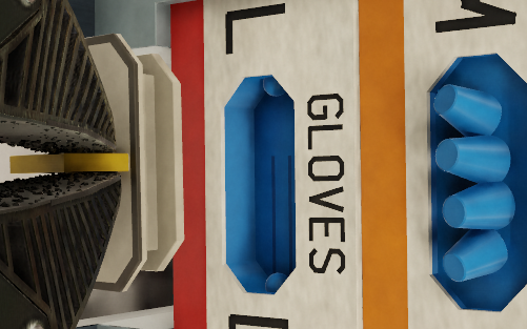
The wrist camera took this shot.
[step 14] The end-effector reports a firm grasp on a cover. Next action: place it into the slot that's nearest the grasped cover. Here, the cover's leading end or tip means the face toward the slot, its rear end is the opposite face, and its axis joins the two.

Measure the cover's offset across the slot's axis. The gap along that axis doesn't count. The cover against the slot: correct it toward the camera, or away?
toward the camera
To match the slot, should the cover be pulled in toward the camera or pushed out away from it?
Pulled in
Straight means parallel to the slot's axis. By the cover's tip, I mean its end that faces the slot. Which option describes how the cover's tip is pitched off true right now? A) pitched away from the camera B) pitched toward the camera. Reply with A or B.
B
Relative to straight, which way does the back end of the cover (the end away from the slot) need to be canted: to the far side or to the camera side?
Camera side
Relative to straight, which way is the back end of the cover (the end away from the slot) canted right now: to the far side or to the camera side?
Far side
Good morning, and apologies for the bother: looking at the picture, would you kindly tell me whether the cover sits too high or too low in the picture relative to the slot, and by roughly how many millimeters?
Too high, by 5.4 mm
